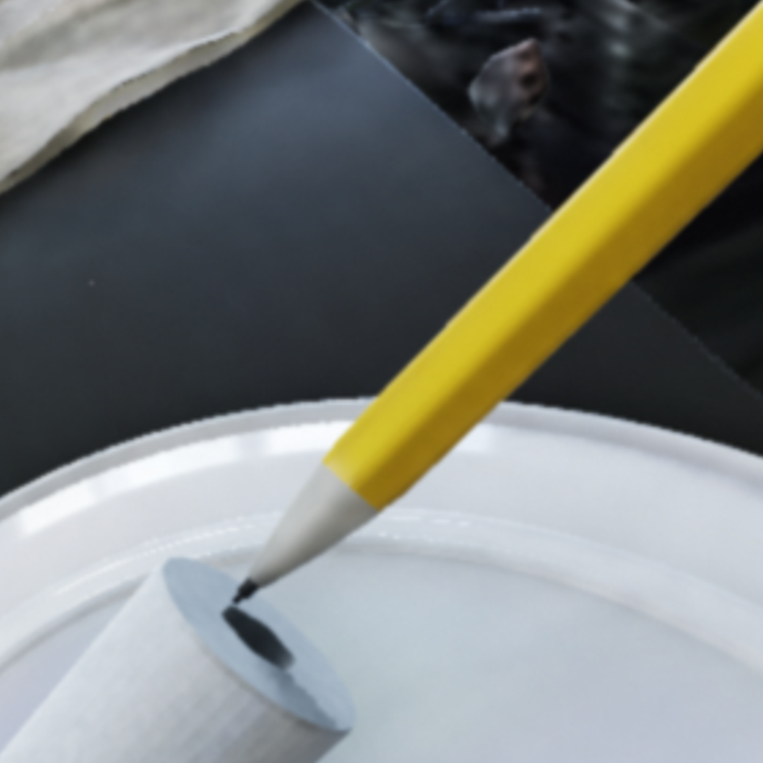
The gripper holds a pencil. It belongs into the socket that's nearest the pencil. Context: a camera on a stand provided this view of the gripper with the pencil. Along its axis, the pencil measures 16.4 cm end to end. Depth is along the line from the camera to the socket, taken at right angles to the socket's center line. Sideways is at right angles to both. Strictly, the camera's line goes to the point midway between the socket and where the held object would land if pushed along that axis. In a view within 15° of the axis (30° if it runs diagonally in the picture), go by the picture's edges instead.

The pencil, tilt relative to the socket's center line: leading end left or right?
Left

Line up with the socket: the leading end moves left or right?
Right

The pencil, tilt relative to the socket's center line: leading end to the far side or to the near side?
Near side

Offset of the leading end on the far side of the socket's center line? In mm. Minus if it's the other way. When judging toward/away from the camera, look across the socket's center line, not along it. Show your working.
Leading end at (234, 602), socket at (259, 637)
Gap along the axis ≈ 0.9 mm
Pushed straight in, it lands at (227, 609)
Its miss has a component of 0.6 px to the far side
Scale that way ≈ 3.44 px/mm
Offset = 0.6 / 3.44 = 0.2 mm
Answer: 0.2
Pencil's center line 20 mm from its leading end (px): (415, 423)
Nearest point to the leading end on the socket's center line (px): (266, 630)
